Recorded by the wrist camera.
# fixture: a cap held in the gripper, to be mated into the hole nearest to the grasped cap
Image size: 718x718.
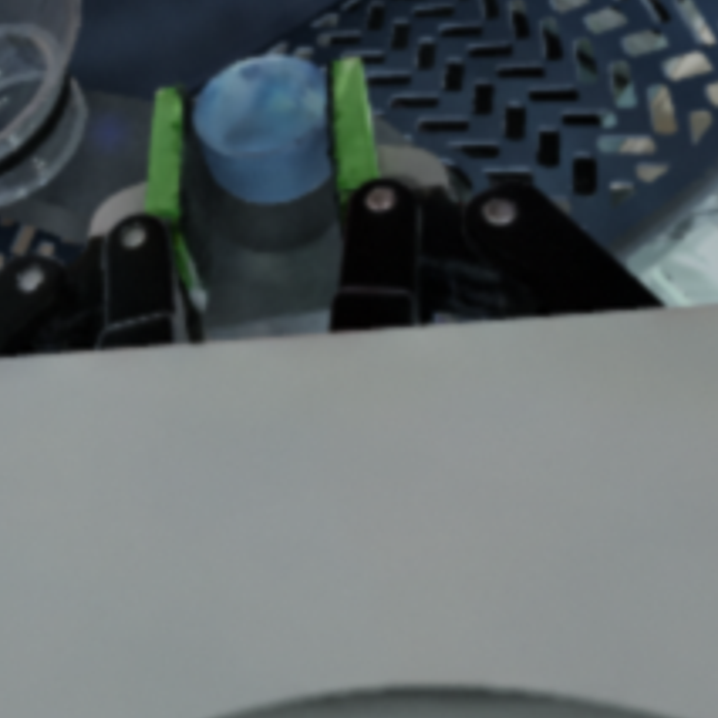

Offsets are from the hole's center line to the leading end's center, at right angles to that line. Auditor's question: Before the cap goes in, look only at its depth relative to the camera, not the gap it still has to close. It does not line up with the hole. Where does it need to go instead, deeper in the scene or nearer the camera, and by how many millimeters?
Deeper in the scene, 6.7 mm

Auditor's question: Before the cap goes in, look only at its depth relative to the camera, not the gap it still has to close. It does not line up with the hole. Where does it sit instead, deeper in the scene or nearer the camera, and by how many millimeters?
Nearer the camera, 6.7 mm

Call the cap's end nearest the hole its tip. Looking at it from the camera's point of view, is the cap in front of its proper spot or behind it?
front

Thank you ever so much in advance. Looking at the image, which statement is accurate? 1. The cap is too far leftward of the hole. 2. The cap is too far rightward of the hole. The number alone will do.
2

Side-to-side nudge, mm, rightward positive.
-2.3 mm

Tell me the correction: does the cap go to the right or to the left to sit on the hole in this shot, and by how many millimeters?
To the left, 2.3 millimeters
